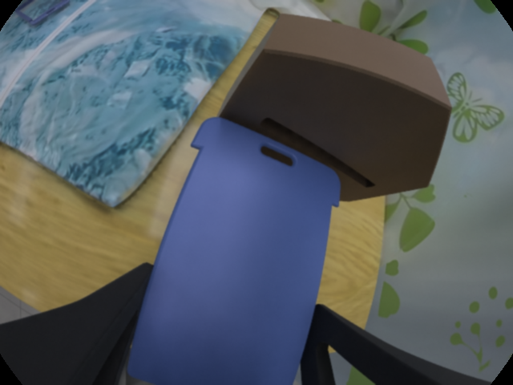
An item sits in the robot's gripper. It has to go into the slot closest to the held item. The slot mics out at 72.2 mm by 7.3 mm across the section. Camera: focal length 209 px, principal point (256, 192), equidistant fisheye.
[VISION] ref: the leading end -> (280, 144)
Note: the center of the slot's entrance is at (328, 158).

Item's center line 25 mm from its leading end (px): (267, 195)
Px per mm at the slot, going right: 2.1
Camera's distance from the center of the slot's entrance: 10.0 cm
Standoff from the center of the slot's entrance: 2.3 mm
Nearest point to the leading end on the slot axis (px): (328, 162)
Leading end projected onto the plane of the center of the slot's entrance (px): (281, 139)
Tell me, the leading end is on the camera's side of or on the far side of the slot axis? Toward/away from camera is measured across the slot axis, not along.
Camera's side
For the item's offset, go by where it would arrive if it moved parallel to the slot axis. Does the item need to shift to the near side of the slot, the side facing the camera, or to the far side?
far
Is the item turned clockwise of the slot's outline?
No.
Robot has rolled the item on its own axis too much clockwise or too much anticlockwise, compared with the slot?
anticlockwise
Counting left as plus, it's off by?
22.6 mm
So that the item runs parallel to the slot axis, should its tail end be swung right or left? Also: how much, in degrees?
1° left
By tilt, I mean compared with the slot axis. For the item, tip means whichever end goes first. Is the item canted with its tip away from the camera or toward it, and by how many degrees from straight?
Tip away from the camera, 7°
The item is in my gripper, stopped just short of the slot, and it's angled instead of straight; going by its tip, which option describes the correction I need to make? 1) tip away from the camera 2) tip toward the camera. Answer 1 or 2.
2
